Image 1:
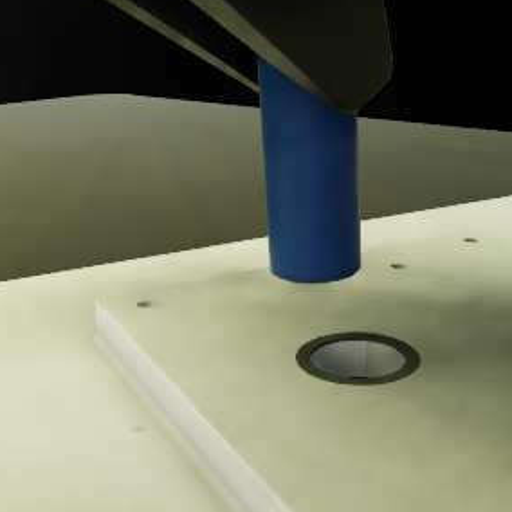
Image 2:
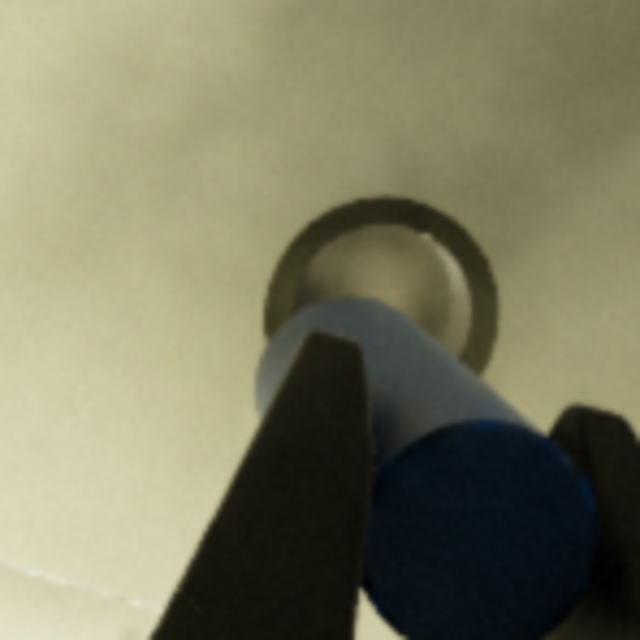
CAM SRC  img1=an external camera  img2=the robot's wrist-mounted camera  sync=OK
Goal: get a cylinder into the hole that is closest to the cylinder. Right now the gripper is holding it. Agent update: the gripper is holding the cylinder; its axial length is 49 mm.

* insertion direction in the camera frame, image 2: [-0.15, -0.12, 0.98]
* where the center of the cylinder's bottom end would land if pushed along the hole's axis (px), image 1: (316, 353)
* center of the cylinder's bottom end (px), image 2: (346, 388)
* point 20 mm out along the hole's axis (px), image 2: (432, 349)
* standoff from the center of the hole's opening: 16.2 mm
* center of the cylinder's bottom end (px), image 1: (315, 268)
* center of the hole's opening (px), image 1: (357, 356)
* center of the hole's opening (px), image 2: (382, 316)
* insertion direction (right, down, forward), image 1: [0.02, 0.97, 0.26]
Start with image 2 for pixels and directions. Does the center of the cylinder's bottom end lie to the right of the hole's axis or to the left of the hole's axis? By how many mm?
6.6 mm left
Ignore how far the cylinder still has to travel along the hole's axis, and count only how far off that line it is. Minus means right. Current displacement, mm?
6.6 mm
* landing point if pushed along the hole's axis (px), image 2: (312, 358)
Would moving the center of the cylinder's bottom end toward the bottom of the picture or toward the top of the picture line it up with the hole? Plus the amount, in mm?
3.7 mm up
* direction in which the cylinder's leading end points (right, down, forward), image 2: [-0.13, -0.15, 0.98]
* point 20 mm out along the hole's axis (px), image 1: (358, 250)
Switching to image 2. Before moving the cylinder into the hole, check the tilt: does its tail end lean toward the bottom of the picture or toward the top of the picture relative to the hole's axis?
down
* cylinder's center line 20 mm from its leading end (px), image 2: (392, 441)
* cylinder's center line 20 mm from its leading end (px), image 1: (310, 157)
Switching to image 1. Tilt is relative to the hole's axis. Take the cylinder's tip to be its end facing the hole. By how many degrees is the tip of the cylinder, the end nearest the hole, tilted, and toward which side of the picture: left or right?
2° to the right
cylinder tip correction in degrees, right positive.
-2
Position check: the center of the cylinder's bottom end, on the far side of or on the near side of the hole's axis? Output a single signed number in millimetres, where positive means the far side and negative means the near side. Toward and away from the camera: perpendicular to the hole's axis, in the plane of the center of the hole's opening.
1.1
